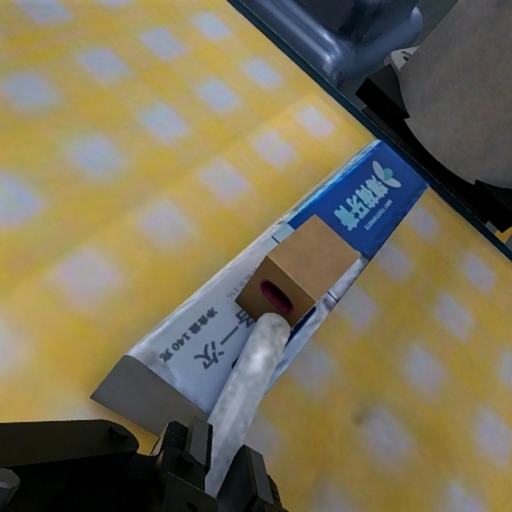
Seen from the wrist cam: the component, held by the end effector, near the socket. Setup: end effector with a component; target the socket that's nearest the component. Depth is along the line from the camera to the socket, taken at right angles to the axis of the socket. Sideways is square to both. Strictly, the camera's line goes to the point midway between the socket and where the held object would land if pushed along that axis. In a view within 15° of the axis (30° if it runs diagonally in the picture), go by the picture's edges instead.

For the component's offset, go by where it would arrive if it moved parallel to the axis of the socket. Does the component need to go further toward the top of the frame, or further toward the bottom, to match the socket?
Further toward the top

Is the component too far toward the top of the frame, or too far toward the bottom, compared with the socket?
Too far toward the bottom

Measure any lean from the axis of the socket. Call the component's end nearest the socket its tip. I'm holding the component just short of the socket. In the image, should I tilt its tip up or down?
Down

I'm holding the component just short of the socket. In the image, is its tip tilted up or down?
Up

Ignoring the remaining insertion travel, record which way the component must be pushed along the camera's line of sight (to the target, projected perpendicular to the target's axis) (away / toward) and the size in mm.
Toward, 5 mm
